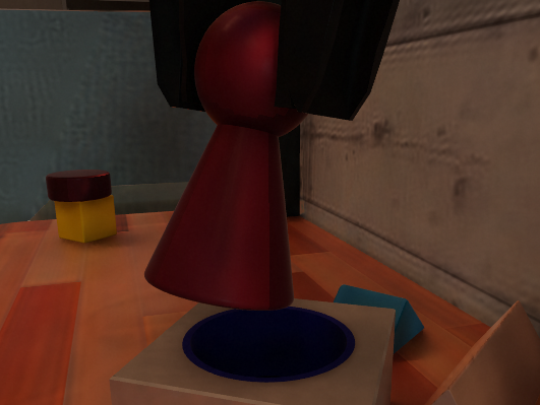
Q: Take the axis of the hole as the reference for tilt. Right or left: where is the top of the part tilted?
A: right
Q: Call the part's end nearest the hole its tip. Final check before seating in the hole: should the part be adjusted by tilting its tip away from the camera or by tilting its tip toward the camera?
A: It should be adjusted by tilting its tip 9° away from the camera.
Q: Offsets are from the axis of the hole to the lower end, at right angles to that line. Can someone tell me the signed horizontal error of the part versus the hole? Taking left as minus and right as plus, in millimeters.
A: -13 mm
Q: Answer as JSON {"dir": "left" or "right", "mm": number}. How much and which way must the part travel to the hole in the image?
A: {"dir": "right", "mm": 13}
